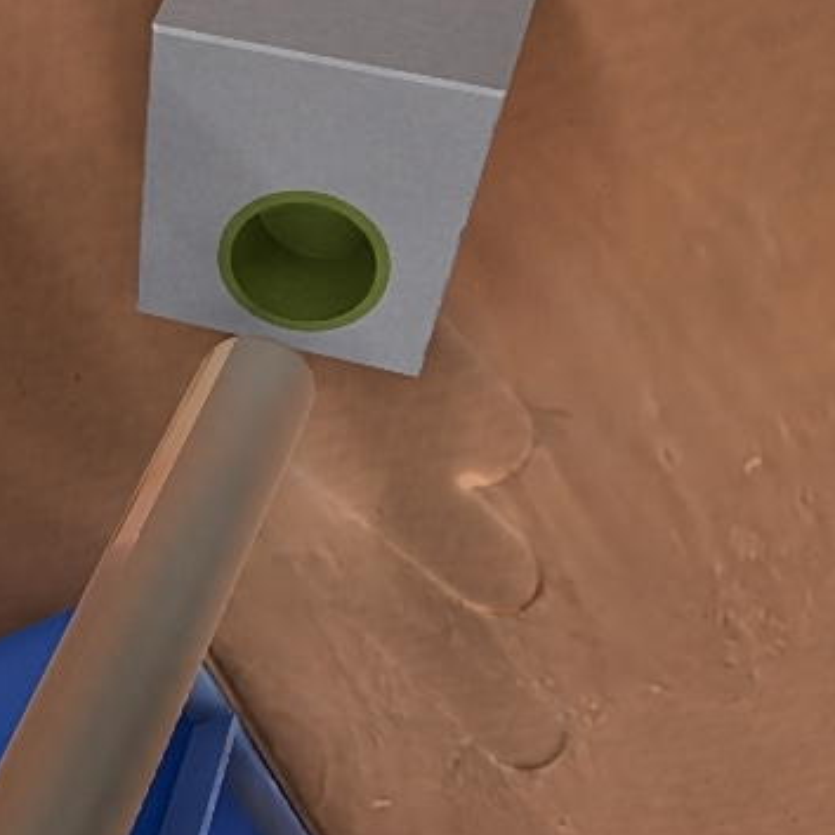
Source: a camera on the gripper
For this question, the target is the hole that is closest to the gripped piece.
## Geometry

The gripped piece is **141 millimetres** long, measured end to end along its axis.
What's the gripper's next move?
Swing the gripped piece's rear end 3.1° right and 5.4° to the far side, pivoting on its leading end. Then guide it straight in.
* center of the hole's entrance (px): (302, 264)
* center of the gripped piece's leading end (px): (259, 378)
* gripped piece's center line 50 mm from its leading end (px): (150, 613)

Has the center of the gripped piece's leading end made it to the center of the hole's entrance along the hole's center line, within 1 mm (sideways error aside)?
no
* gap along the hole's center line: 23 mm
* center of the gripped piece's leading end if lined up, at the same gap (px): (262, 370)
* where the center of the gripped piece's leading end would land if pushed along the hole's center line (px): (298, 272)
